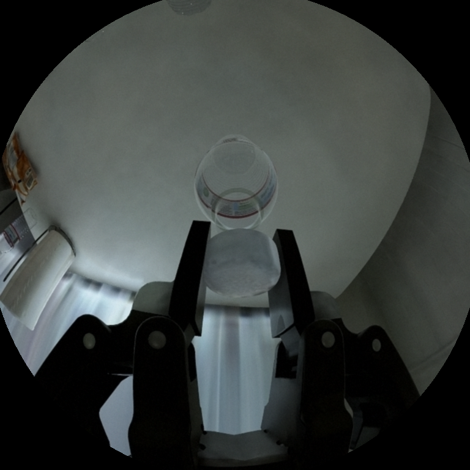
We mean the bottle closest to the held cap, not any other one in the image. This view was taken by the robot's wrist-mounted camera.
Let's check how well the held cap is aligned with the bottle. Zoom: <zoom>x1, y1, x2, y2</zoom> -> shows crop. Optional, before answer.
<zoom>170, 170, 300, 300</zoom>
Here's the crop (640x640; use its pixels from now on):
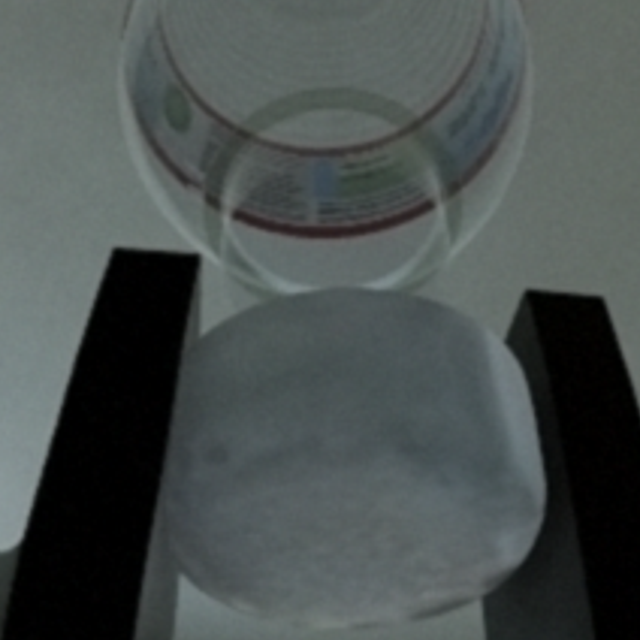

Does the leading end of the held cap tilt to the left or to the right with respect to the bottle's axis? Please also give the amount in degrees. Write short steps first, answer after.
Leading end at [347, 423]
10 mm back along its center line: [349, 530]
If it were straight, that would be at [352, 522]
The difference has a component of 2.7 px to the left
At about 14.39 px/mm, that's 2.7 / 14.39 = 0.2 mm
Its back end leans asin(0.2 / 10) = 1° that way, so its leading end points to the right
Answer: Right, 1°

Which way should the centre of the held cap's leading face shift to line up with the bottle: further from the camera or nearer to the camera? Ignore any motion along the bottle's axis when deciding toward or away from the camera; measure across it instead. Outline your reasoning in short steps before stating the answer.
Leading end at [347, 423], bottle at [335, 264]
Gap along the axis ≈ 20.2 mm
Pushed straight on, it lands at [339, 278]
Its miss has a component of 14.0 px further from the camera
Scale that way ≈ 8.67 px/mm
Offset = 14.0 / 8.67 = 1.6 mm
Answer: Nearer

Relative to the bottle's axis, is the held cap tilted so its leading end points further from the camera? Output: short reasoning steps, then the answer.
Leading end at [347, 423]
10 mm back along its center line: [349, 530]
If it were straight, that would be at [352, 522]
The difference has a component of 8.5 px further from the camera
At about 9.0 px/mm, that's 8.5 / 9.0 = 0.9 mm
Its back end leans asin(0.9 / 10) = 5° that way, so its leading end points nearer to the camera
Answer: No

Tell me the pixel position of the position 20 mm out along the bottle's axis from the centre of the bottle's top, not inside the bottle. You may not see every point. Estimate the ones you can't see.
[342, 406]

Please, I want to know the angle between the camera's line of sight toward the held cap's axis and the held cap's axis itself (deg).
49°

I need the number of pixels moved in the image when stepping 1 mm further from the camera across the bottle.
8.8

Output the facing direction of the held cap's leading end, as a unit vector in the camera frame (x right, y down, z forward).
[0.00, -0.67, 0.74]
